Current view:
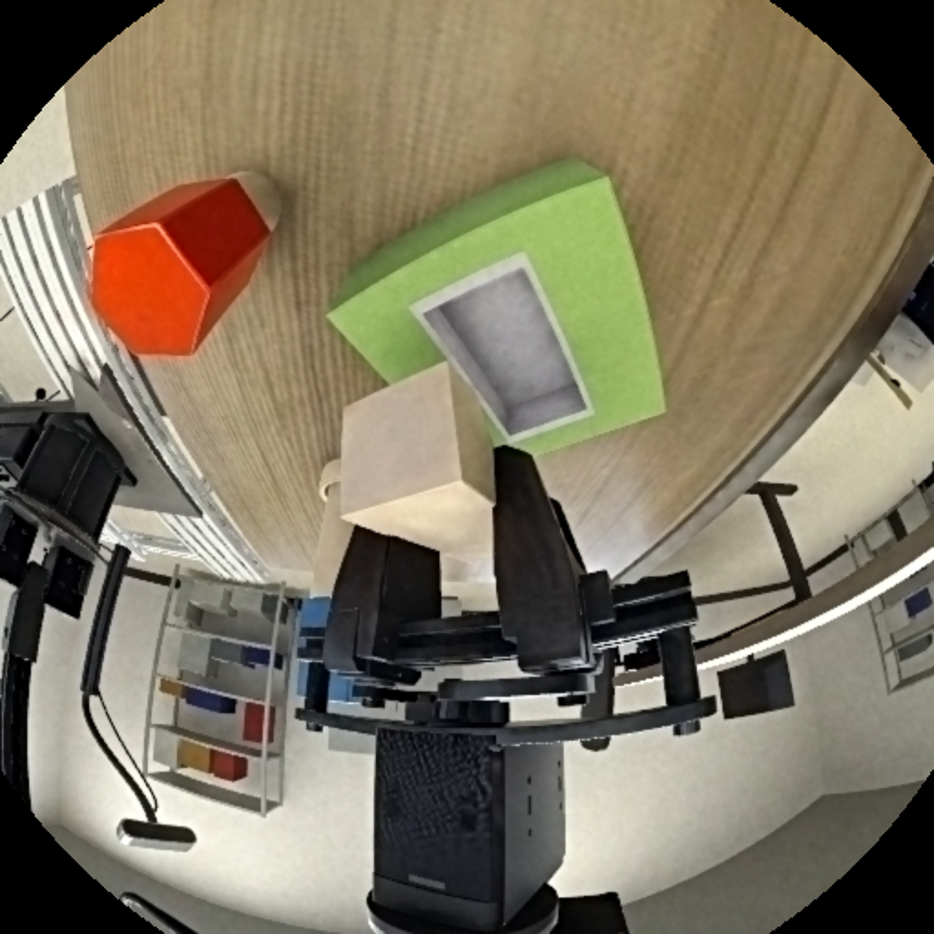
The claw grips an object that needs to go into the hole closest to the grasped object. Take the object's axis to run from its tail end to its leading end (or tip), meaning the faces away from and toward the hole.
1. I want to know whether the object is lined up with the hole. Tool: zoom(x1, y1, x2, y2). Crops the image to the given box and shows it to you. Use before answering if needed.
zoom(190, 150, 640, 600)
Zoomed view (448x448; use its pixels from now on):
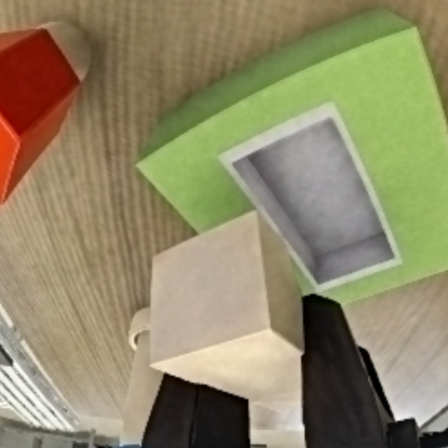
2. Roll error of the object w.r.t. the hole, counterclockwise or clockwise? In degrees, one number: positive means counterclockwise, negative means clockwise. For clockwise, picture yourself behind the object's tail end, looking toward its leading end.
-1
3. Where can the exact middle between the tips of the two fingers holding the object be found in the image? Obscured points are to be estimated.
(269, 332)
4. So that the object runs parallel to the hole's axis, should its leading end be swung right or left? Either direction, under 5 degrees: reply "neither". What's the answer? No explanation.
neither
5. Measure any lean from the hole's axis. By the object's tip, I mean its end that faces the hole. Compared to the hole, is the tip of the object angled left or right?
Left.
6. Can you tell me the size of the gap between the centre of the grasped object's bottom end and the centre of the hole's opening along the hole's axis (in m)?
0.035 m
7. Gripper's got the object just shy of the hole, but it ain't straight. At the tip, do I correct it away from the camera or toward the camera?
Away
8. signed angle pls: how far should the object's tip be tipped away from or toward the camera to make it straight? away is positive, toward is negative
+10°
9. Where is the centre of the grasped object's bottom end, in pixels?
(263, 289)
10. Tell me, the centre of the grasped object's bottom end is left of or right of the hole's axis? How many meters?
Left, 0.021 m
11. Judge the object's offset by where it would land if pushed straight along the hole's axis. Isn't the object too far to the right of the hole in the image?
No
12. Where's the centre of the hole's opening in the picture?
(324, 214)
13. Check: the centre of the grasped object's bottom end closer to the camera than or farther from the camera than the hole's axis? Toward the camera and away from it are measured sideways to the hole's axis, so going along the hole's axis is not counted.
Closer
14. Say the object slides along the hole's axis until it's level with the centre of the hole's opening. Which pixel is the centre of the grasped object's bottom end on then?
(263, 213)
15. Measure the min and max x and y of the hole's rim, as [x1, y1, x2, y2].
[230, 116, 395, 285]
